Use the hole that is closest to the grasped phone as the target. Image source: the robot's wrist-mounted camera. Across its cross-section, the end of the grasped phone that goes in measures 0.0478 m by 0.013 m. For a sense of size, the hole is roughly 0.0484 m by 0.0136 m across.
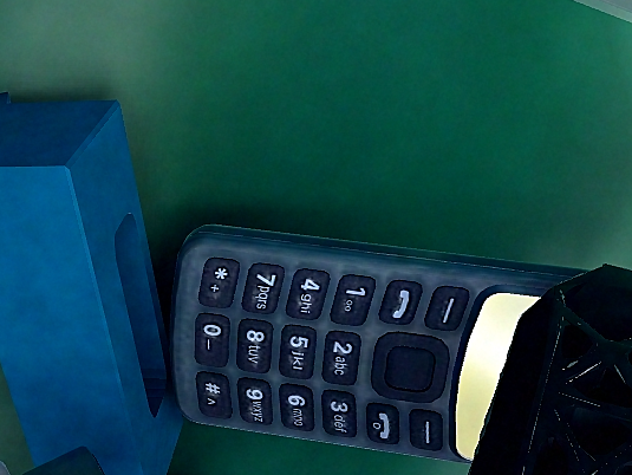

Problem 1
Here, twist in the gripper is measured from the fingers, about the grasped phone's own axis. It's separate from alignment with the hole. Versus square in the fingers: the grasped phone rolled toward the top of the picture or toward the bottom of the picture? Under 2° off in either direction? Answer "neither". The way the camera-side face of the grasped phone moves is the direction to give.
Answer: Up
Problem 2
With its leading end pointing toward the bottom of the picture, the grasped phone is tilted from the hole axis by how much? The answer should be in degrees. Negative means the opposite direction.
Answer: -7
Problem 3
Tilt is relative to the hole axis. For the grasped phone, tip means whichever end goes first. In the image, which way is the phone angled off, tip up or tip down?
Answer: Tip up
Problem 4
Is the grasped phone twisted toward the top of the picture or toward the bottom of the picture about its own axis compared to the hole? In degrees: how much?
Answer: Up, 7°
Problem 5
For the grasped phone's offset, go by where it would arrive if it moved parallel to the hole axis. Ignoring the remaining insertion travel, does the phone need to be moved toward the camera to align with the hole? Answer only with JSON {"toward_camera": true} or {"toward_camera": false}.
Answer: {"toward_camera": true}
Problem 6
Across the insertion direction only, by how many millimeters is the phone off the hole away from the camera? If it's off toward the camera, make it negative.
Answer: +11.6 mm
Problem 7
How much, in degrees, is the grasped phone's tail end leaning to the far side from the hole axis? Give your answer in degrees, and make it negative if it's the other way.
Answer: +5
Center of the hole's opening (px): [143, 317]
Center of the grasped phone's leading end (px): [173, 320]
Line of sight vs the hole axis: 71°
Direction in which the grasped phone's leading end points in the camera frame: [-0.99, -0.11, 0.12]
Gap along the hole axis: 3.2 mm
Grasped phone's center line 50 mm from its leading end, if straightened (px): [397, 324]
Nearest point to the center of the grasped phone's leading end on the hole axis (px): [157, 318]
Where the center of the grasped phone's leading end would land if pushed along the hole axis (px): [159, 320]
